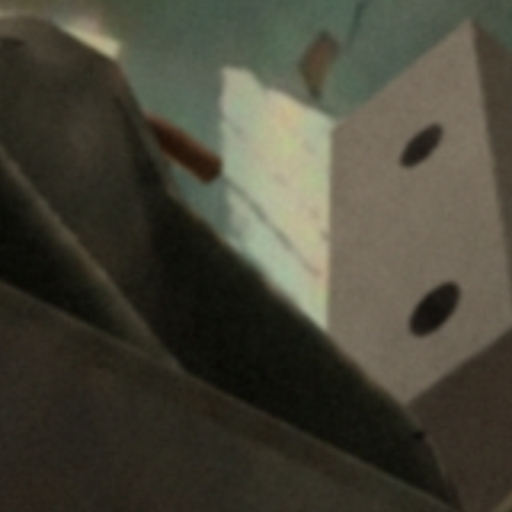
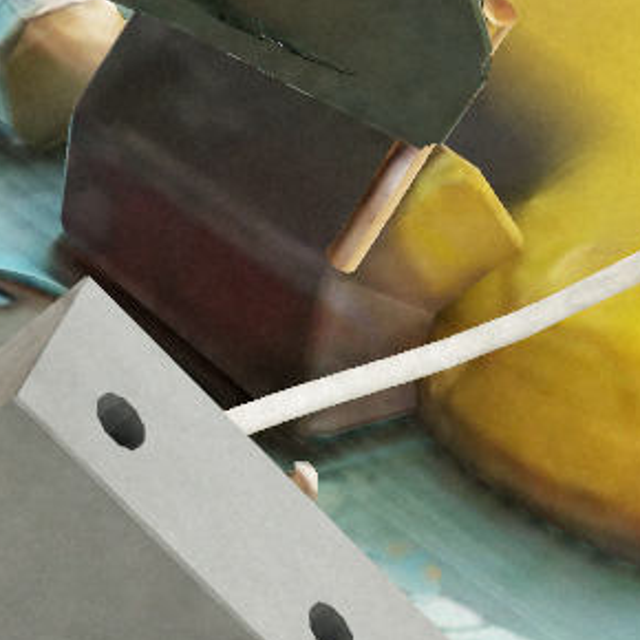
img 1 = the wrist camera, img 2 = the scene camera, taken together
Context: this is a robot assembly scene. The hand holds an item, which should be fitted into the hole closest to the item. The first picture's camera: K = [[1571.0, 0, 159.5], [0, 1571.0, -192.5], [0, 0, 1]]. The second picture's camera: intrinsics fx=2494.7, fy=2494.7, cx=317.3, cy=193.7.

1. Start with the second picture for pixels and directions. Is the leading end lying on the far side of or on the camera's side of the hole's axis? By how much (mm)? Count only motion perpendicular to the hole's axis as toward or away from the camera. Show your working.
The second picture: leading end at (339, 262), hole at (120, 421)
The first picture: leading end at (213, 170), hole at (434, 309)
Let g be the gap along the axis, d the offset away from the second picture's camera, and s the offset downward in the second picture
s ≈ 1.1 mm
In the second picture it looks 28.0 mm out along the axis: 0.86 g + 0.52 d = 28.0
In the first picture it looks 4.9 mm across the axis (down is positive): 0.77 d - 0.64 s = 4.9
Solving: g = 28.2 mm, d = 7.3 mm
Answer: Far side, 7.3 mm
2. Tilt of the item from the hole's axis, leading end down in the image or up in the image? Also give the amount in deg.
Down, 17 degrees
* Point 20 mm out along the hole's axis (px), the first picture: (308, 196)
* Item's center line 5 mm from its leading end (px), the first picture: (179, 151)
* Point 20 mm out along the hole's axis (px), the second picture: (252, 317)
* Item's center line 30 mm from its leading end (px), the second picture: (485, 32)
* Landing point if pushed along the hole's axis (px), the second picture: (154, 407)
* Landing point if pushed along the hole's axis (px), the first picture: (389, 325)
